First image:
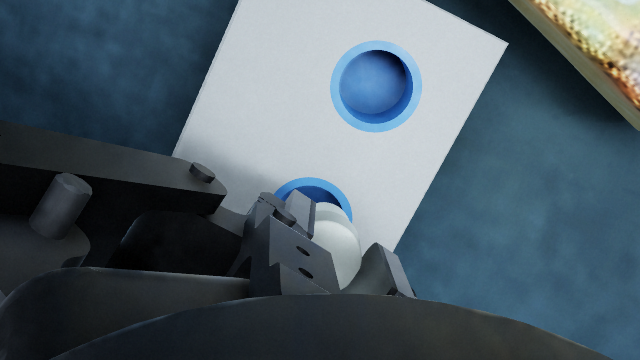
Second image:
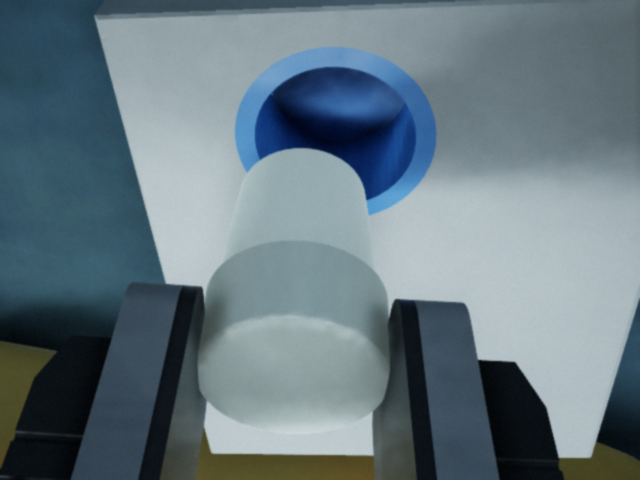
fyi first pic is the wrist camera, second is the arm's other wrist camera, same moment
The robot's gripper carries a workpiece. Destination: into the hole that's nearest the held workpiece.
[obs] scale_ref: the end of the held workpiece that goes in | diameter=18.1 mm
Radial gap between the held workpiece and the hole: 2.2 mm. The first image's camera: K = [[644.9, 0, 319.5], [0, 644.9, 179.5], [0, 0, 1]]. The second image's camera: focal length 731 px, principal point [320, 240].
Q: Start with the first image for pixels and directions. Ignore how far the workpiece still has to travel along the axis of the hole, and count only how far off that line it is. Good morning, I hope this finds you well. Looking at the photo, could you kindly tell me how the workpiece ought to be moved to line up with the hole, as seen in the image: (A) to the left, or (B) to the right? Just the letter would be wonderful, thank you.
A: A
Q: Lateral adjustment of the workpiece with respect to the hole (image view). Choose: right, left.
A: Left
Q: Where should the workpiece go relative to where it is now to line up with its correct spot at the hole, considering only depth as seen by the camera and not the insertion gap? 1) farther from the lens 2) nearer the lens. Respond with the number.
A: 1
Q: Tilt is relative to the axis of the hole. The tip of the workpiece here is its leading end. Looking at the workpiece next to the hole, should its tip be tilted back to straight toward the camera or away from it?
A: Its tip should be tilted back toward the camera.
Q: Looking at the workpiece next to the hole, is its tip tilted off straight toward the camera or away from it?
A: Its tip is tilted off away from the camera.
